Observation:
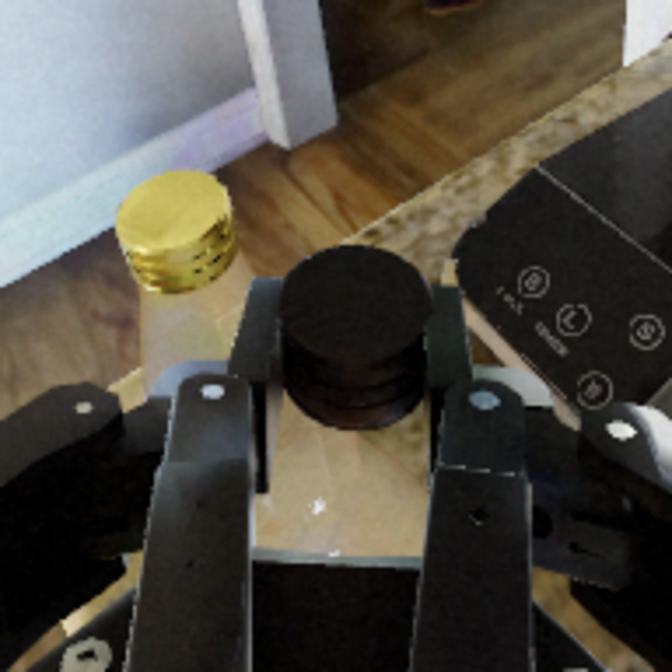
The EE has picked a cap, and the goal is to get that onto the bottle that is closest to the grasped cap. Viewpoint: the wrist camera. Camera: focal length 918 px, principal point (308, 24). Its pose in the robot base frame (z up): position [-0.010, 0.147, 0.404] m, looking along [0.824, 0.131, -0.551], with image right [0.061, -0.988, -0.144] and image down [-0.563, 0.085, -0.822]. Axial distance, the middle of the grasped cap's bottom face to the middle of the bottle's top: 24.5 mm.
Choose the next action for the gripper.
Swing the cap's rear end 6.2° left, pivoting on its lower end. Shift the cap 14.9 mm left and 4.8 mm farther from the camera. Then slide it straight on.
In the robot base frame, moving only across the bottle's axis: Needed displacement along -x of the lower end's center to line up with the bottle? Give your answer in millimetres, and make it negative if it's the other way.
-1.1
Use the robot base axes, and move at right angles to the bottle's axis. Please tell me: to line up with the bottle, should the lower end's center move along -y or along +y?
+y
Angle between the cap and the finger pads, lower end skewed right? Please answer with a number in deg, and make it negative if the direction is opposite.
0.1
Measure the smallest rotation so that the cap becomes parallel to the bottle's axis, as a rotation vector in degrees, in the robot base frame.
[-6, -2, 0]
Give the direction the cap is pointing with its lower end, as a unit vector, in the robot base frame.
[-0.03, 0.10, -0.99]
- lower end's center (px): (355, 363)
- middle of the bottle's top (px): (296, 433)
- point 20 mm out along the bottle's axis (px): (281, 375)
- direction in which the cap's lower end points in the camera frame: [0.04, 0.84, 0.53]
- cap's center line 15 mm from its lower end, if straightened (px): (346, 313)
